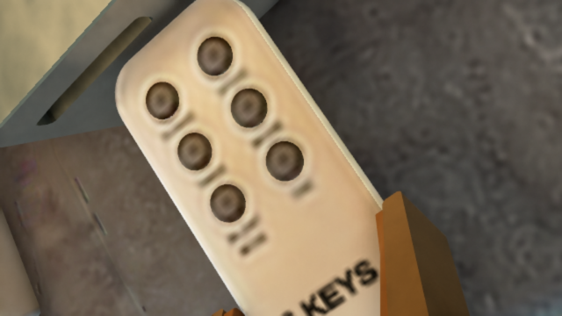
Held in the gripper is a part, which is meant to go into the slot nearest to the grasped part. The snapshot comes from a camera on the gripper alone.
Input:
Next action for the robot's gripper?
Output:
Turn the part 7° counterclockwise, as seen from its tail end. Shift the part 18 mm left and 4 mm away from the camera. Then push it straight in.
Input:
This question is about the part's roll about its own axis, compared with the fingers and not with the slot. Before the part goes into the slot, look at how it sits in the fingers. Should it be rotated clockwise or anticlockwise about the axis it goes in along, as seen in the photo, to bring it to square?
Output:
It should be rotated anticlockwise.
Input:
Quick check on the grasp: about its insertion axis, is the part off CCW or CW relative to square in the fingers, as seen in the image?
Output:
CW
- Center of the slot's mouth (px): (91, 73)
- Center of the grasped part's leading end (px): (162, 32)
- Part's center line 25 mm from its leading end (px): (225, 127)
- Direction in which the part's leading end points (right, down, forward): [-0.55, -0.82, 0.16]
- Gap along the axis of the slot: 3 mm
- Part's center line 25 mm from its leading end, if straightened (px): (227, 126)
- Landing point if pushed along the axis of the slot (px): (156, 23)
